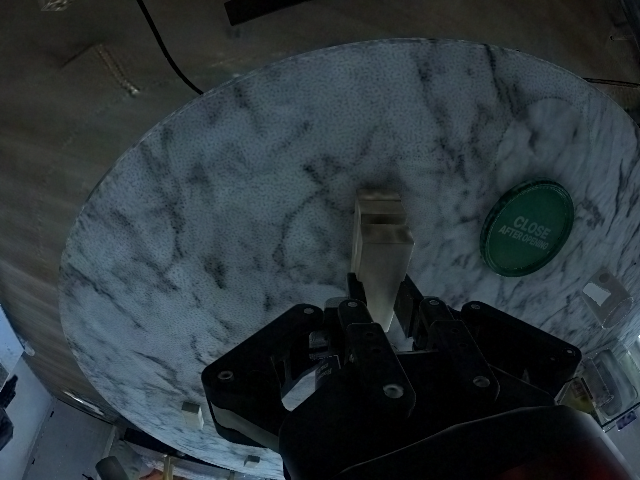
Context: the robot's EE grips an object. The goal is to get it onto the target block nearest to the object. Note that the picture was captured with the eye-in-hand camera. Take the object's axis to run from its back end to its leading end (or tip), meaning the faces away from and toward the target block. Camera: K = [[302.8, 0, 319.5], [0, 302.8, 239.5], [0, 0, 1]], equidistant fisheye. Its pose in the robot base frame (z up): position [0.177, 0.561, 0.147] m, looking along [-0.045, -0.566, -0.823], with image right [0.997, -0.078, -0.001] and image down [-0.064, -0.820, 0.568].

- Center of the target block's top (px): (377, 269)
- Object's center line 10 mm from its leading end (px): (377, 289)
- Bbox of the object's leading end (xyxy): [348, 223, 408, 314]
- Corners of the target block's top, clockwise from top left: (360, 213), (408, 213), (389, 312), (351, 313)
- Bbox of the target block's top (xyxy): [351, 213, 408, 313]
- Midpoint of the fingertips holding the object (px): (375, 287)
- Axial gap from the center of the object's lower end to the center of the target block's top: 5.2 mm
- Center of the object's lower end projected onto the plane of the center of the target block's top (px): (373, 270)

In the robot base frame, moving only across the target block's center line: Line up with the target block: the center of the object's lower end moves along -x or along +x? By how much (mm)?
+x, 2.2 mm

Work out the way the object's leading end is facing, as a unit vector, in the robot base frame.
[0.02, 0.09, -1.00]

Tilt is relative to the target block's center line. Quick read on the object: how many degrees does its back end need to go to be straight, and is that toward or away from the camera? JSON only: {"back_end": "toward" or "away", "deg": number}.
{"back_end": "toward", "deg": 5}

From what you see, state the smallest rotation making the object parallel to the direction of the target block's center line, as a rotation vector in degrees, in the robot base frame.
[-5, 1, 0]

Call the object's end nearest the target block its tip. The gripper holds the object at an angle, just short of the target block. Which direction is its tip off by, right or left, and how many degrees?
Right, 2 degrees

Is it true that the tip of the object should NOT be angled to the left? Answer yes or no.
no

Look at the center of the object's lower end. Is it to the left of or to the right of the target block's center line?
Left

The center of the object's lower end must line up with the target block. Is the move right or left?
Right

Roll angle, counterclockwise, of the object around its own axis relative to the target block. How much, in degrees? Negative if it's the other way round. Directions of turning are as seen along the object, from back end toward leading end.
-1

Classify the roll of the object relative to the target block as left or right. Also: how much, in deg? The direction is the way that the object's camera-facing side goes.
Right, 1 degree
